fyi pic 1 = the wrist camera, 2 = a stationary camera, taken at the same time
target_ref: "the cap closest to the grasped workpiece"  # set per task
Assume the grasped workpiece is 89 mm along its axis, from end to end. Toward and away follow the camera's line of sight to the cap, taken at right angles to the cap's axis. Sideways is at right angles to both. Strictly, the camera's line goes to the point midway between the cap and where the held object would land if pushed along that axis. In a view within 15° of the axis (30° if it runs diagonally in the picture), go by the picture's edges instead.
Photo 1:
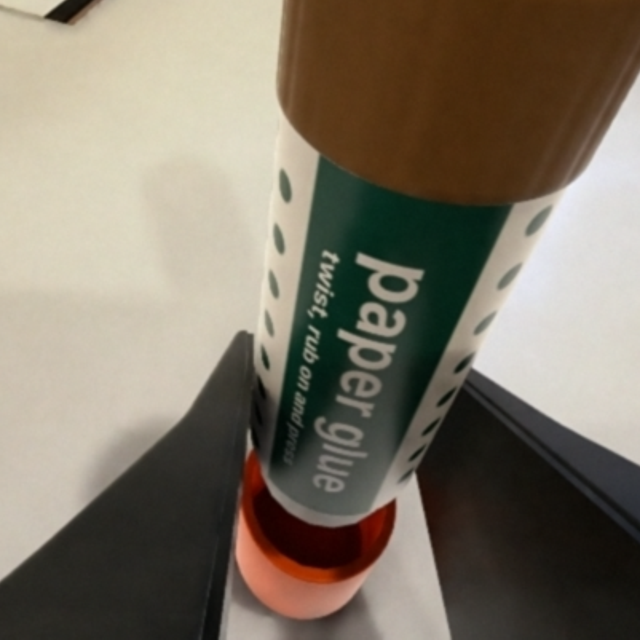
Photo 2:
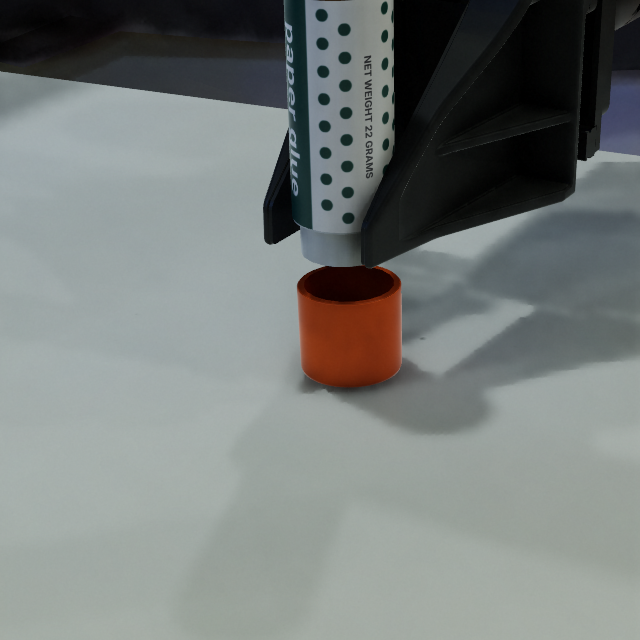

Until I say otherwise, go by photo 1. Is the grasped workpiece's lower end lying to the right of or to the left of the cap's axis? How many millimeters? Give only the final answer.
1.0 mm left

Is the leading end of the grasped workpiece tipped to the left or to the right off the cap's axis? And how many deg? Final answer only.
1° right

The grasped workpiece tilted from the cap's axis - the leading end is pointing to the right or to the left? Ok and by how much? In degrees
1° right

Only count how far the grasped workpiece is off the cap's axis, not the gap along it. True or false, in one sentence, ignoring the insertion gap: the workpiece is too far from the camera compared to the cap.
True, it is too far from the camera.

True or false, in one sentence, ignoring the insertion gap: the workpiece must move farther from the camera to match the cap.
False, it must not move farther from the camera.
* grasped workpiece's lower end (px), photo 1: (326, 451)
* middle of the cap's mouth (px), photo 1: (319, 489)
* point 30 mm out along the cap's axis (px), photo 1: (348, 409)
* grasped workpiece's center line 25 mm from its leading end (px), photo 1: (349, 373)
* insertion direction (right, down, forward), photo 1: [-0.11, 0.75, 0.66]
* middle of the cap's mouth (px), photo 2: (348, 283)
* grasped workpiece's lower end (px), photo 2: (344, 249)
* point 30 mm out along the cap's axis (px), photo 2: (345, 179)
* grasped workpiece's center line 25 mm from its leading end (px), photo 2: (342, 162)
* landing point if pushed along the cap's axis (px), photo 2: (345, 286)
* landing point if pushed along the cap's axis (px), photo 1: (317, 477)

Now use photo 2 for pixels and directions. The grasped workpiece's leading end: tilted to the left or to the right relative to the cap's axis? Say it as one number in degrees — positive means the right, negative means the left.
0
